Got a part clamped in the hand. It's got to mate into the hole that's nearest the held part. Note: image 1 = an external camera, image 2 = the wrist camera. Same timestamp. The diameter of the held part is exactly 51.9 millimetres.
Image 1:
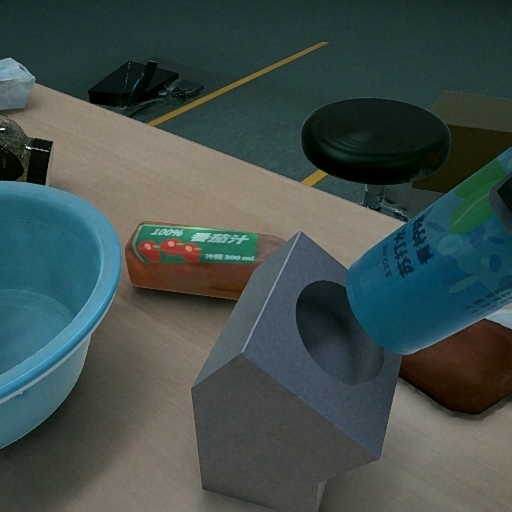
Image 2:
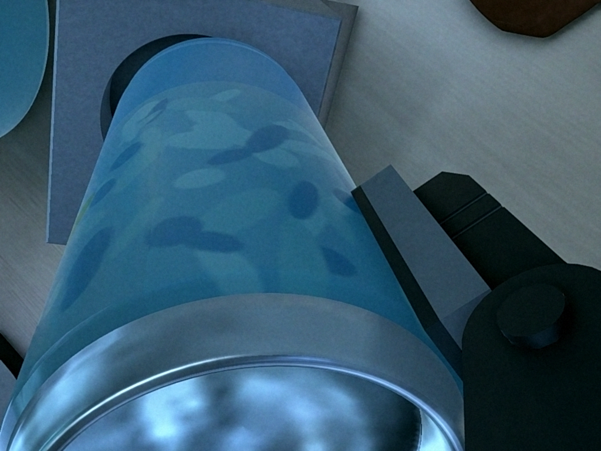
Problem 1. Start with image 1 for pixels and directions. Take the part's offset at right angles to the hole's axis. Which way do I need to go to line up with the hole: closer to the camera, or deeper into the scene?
Closer to the camera.
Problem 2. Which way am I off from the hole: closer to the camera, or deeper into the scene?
Deeper into the scene.
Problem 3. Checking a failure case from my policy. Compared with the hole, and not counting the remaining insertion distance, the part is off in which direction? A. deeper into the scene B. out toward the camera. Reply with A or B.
A
